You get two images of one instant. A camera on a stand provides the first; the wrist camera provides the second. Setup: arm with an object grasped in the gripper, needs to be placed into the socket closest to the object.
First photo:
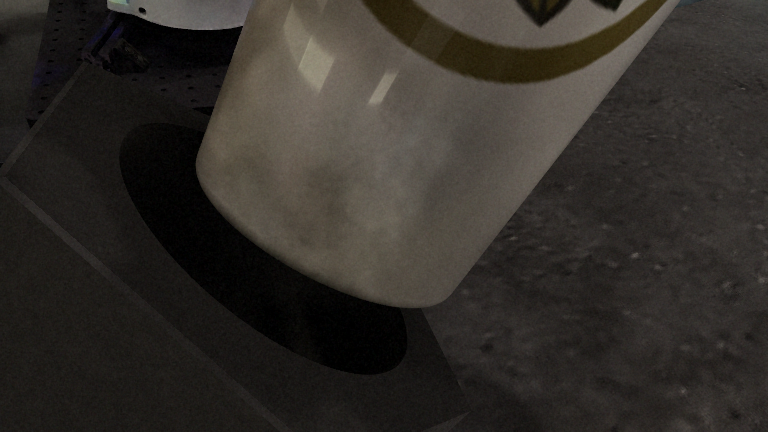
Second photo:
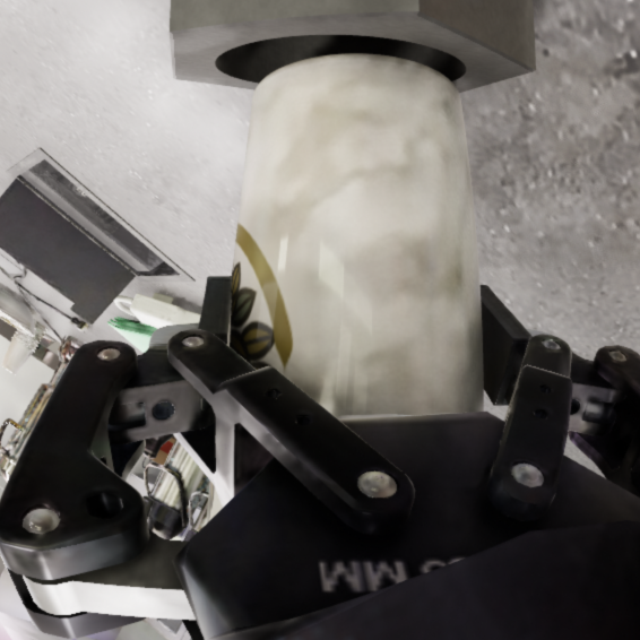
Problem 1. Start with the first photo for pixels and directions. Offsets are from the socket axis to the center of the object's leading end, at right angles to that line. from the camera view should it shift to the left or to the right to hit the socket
to the left
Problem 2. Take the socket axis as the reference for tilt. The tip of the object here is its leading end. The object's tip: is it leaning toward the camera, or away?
away
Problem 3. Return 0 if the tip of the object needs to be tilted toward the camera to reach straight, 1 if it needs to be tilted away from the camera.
0
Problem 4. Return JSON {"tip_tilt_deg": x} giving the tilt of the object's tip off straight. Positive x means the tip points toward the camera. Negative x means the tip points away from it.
{"tip_tilt_deg": -2}
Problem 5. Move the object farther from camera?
No
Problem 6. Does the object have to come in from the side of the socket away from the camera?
Yes
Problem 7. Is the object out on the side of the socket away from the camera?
Yes
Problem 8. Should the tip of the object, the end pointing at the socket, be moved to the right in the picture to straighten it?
No
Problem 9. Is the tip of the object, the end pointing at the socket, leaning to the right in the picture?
Yes
